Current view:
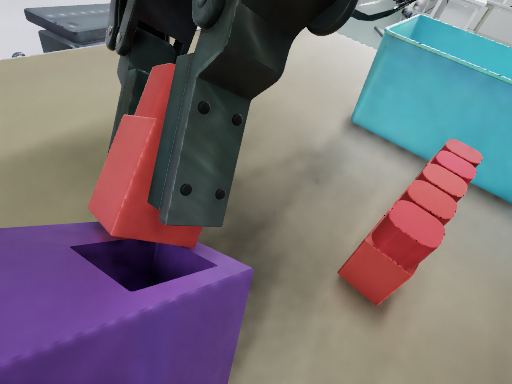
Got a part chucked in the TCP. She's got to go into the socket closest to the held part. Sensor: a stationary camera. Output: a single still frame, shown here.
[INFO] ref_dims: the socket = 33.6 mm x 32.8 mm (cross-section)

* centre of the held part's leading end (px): (141,228)
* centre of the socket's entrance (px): (148,256)
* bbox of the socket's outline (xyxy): [68, 234, 218, 292]
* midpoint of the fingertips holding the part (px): (152,199)
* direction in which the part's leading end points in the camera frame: [-0.35, 0.94, -0.01]
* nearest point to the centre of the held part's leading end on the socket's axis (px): (149,246)
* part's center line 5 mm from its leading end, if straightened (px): (143,215)
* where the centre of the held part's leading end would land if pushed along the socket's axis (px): (139,236)
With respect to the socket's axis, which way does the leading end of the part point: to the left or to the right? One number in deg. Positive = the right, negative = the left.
-10
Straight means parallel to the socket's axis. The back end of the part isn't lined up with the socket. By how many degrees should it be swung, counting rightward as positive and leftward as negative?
-10°
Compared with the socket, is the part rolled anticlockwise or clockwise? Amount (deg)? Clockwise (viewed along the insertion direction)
14° clockwise
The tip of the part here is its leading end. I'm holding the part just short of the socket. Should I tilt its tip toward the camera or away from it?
Away from the camera.
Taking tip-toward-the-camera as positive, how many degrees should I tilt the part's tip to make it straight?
-4 degrees
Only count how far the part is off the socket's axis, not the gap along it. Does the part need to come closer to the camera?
Yes.
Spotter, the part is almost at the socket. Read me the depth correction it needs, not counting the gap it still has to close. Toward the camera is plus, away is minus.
+19 mm
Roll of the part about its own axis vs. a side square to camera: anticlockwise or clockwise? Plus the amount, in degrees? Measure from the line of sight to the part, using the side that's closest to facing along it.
26° anticlockwise
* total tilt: 11°
